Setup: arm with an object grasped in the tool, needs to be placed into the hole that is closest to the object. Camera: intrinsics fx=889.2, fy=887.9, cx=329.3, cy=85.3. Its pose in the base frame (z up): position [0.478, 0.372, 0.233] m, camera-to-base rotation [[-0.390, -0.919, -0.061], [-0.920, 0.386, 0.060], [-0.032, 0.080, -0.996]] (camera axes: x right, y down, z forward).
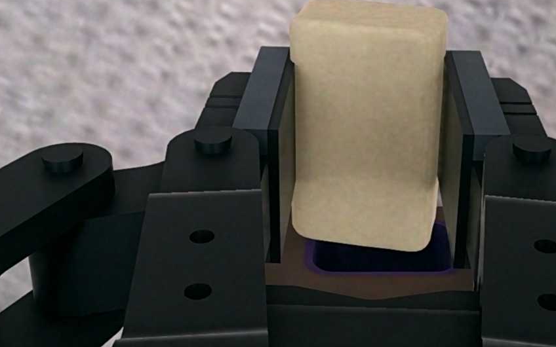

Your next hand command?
Turn the object 12° counterclockwise, as seen from its back end. Shift the object 4 mm right and 9 mm farther from the camera. Then slide it straight in.

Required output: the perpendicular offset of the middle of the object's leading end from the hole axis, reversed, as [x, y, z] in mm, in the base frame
[1.1, -4.6, -8.4]

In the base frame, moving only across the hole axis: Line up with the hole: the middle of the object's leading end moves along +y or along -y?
-y

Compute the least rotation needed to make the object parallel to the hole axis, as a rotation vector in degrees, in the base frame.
[0, 1, 1]

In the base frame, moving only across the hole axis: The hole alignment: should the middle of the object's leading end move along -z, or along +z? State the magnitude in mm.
-z, 8 mm

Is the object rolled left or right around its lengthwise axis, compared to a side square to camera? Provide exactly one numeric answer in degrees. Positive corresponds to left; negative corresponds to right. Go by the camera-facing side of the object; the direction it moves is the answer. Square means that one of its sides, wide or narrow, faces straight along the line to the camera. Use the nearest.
+11

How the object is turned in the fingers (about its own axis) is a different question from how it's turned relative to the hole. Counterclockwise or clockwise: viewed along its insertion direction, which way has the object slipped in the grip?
It has slipped clockwise in the grip.

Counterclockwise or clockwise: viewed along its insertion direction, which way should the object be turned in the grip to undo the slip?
It should be turned counterclockwise in the grip.

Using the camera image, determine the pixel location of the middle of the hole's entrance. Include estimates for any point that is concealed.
(383, 246)

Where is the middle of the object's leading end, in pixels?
(364, 226)

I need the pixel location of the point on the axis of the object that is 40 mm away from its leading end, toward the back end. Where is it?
(369, 22)

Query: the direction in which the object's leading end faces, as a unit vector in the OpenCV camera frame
[-0.01, 0.92, 0.40]

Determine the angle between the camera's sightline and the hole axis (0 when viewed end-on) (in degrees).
57°

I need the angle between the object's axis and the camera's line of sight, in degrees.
57°

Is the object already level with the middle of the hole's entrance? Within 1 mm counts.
no

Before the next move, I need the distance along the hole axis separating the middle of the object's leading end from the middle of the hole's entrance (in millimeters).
10 mm

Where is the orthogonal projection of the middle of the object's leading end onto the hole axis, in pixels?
(383, 201)

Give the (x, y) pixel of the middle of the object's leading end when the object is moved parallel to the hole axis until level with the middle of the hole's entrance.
(364, 271)

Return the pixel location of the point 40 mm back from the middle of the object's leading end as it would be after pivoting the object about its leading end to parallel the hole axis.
(364, 21)
